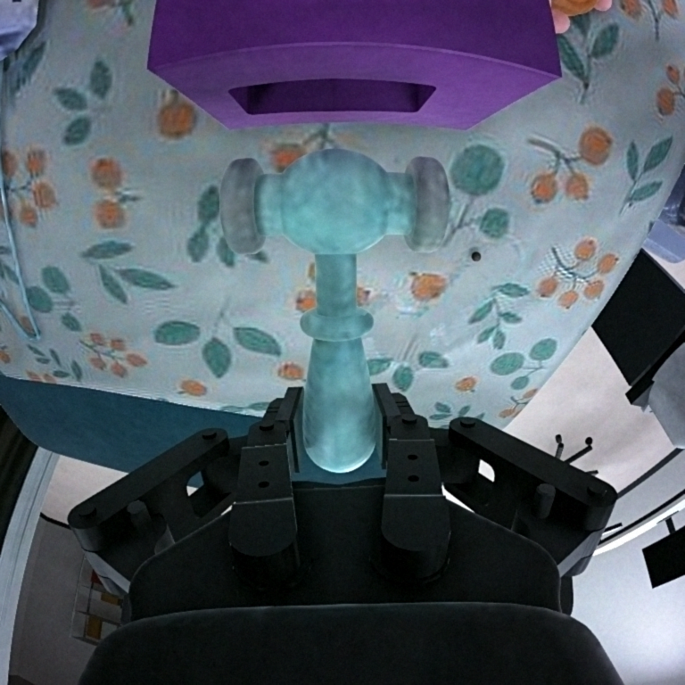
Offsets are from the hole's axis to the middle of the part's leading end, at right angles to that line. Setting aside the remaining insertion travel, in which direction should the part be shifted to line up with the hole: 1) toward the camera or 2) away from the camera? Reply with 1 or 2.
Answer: 2
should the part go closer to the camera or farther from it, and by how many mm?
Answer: farther from the camera, 13 mm
